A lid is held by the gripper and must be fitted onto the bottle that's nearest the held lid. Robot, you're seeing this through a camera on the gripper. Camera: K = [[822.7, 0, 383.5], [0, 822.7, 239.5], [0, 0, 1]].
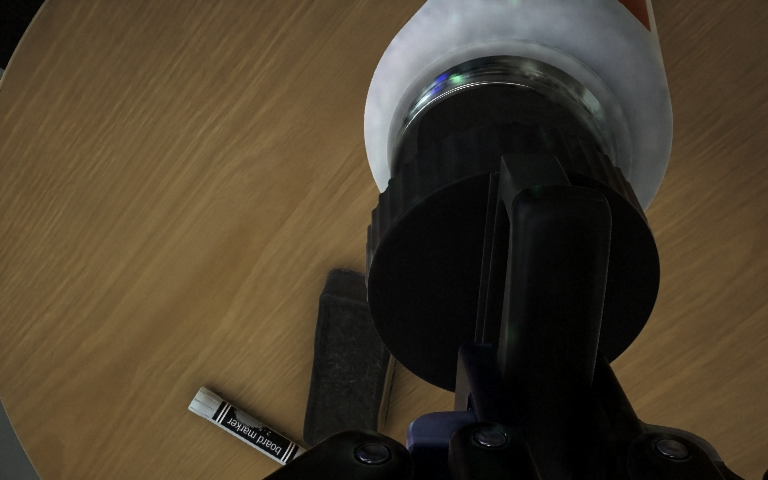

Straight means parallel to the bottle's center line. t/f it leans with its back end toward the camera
false

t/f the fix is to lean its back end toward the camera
true

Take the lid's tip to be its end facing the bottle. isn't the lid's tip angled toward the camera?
yes

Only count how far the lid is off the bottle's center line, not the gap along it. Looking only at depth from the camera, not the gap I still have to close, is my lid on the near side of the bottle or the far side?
It's on the far side.

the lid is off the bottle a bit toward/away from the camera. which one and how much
away, 10.0 mm

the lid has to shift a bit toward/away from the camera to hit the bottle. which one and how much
toward, 10.0 mm

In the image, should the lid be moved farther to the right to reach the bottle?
No

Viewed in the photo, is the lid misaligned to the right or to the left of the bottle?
Right

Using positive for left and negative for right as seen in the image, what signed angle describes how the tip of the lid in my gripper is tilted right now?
14°
